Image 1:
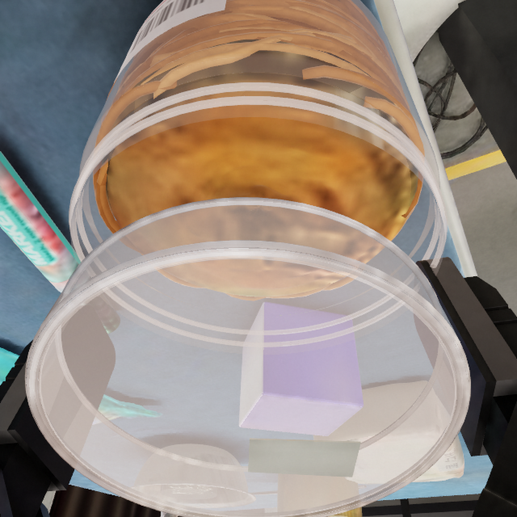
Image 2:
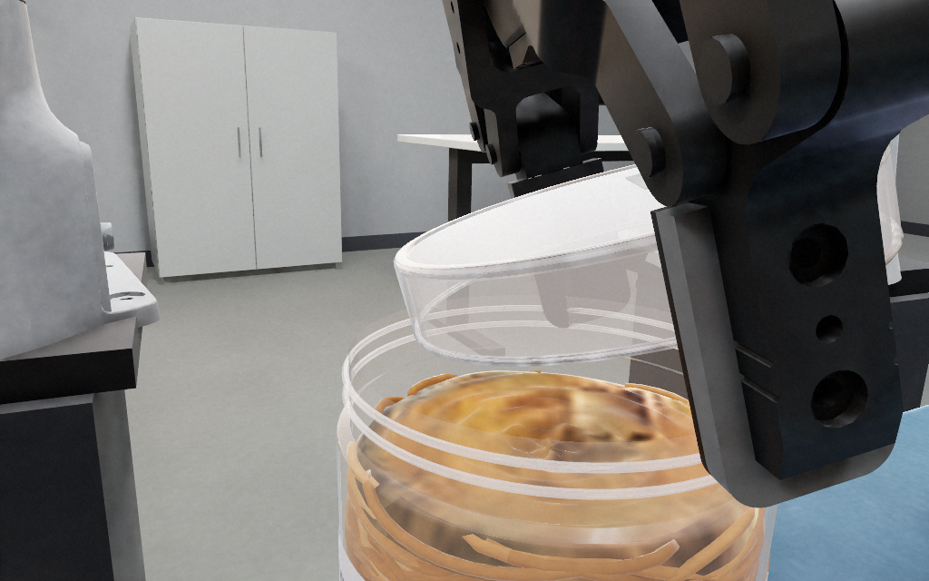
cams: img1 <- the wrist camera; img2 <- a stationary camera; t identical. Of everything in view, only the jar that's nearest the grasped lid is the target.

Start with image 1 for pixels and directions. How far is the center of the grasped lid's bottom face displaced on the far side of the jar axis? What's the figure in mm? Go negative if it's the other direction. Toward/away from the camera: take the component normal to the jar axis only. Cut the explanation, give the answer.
+13.3
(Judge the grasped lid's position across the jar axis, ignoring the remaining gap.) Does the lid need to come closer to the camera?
Yes.
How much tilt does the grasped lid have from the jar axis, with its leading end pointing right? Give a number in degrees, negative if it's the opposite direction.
0
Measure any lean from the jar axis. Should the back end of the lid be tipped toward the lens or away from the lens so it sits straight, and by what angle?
Away from the lens, 16°
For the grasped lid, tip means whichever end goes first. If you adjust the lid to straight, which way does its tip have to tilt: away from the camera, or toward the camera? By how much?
Toward the camera, 16 degrees
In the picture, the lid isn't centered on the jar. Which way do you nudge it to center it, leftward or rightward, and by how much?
Rightward, 0.8 mm
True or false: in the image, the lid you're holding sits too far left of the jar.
True
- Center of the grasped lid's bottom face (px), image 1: (249, 366)
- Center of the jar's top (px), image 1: (257, 264)
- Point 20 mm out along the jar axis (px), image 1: (254, 346)
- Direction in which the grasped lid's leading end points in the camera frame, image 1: [0.01, -0.57, 0.82]
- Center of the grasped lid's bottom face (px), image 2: (634, 271)
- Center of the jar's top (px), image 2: (554, 361)
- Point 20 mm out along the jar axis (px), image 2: (560, 258)
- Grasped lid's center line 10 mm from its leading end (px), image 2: (622, 218)
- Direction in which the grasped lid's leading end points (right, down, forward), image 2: [0.26, 0.94, 0.22]
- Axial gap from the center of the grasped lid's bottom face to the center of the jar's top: 18.2 mm
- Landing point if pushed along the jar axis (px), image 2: (626, 366)
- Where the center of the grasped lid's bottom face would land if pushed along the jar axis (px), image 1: (252, 297)
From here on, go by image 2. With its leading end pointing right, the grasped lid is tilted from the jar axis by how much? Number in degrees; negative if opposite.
+16
